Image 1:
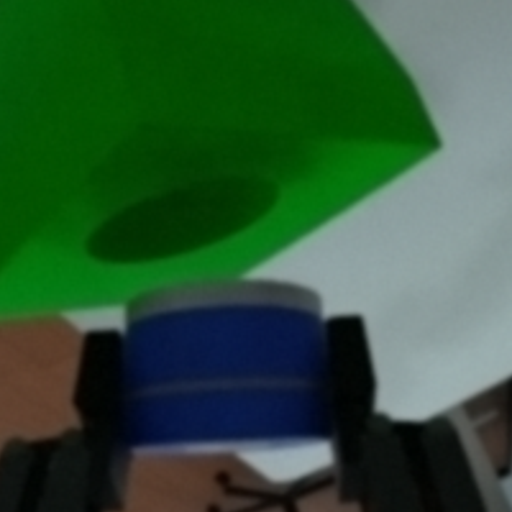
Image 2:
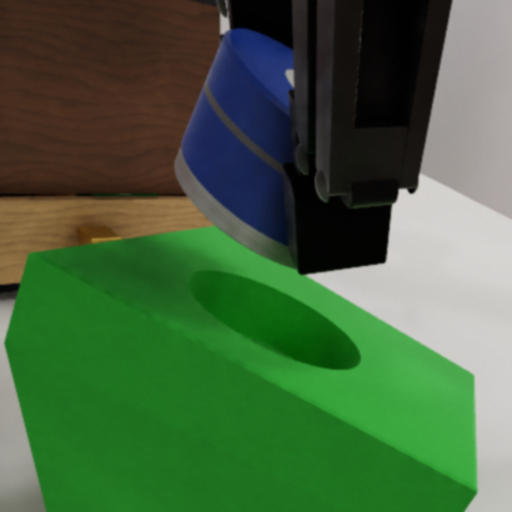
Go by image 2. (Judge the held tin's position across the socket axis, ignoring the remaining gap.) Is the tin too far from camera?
No
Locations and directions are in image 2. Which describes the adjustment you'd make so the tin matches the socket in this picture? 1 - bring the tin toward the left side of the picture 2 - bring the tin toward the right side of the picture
2
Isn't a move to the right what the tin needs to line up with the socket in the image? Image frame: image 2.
Yes
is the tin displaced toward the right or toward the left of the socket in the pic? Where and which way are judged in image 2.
toward the left
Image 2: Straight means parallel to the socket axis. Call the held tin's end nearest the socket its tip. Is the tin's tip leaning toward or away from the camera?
It's leaning away from the camera.
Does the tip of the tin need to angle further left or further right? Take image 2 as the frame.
Further right
